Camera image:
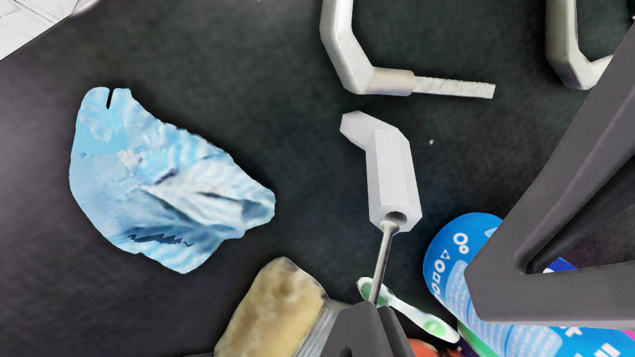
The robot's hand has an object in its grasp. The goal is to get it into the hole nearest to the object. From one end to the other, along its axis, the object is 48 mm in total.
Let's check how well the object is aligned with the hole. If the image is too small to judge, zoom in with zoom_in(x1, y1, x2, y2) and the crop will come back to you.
zoom_in(330, 200, 440, 310)
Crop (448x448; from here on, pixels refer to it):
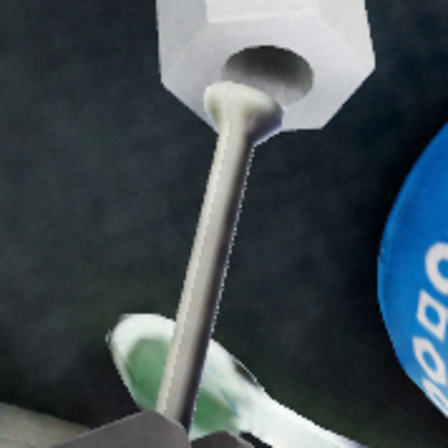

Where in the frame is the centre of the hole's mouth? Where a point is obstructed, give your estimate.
[267, 77]

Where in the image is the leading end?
[246, 100]

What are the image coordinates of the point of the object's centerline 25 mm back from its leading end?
[173, 371]

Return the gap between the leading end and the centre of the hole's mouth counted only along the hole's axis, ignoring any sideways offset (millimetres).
2 mm

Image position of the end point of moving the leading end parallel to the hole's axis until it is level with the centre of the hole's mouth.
[244, 79]

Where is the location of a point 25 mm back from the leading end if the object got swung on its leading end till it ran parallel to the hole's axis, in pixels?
[272, 352]

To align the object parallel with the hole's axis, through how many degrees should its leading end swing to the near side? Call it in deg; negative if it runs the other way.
-16

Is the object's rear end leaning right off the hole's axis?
no
